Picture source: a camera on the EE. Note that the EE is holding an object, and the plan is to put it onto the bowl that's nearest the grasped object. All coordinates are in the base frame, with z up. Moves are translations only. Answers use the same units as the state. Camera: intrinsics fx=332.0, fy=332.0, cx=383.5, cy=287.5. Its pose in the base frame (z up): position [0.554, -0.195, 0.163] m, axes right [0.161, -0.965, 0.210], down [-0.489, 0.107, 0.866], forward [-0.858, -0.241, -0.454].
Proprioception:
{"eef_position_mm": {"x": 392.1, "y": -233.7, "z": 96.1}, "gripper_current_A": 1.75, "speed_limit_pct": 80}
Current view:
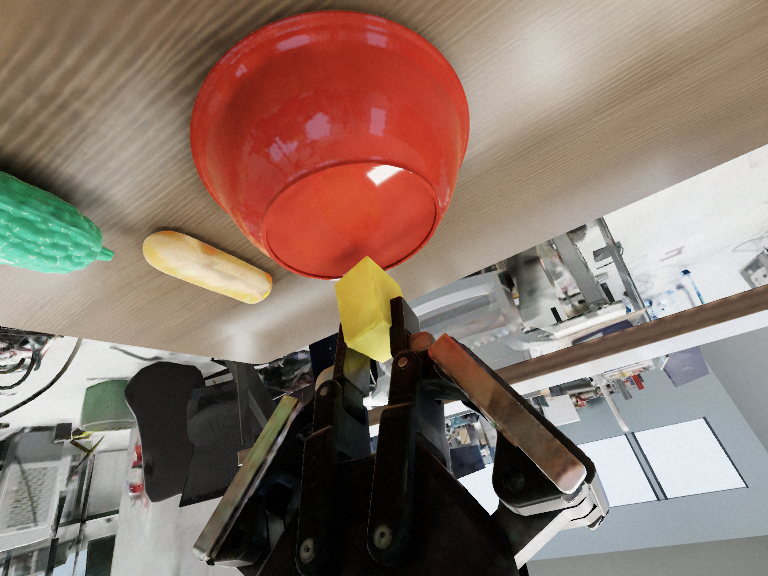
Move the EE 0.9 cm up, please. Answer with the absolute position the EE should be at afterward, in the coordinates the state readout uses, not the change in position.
{"x": 392.1, "y": -233.7, "z": 105.1}
